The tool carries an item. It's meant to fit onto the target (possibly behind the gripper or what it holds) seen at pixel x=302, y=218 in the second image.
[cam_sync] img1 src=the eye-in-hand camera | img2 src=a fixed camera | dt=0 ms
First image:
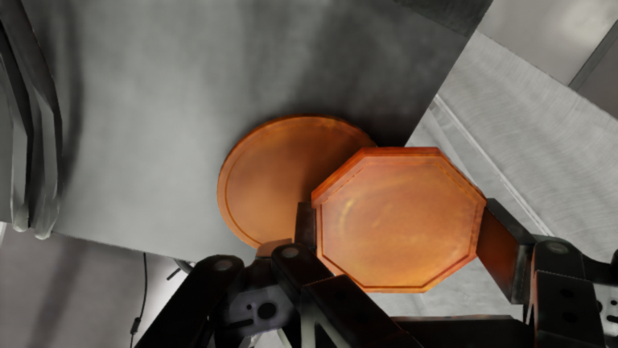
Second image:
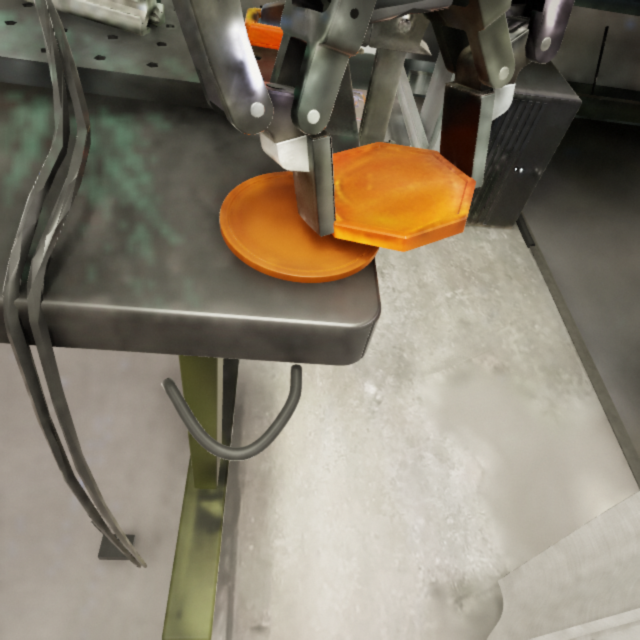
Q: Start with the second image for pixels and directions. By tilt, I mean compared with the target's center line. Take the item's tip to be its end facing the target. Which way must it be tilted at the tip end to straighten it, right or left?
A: left
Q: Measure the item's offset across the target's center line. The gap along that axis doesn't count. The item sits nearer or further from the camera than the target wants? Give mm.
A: Further, 13 mm.
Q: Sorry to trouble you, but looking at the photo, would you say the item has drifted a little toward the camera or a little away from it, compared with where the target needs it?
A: away
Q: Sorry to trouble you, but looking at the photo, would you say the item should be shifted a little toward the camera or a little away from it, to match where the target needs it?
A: toward
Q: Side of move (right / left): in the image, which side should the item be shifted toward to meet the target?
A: Left
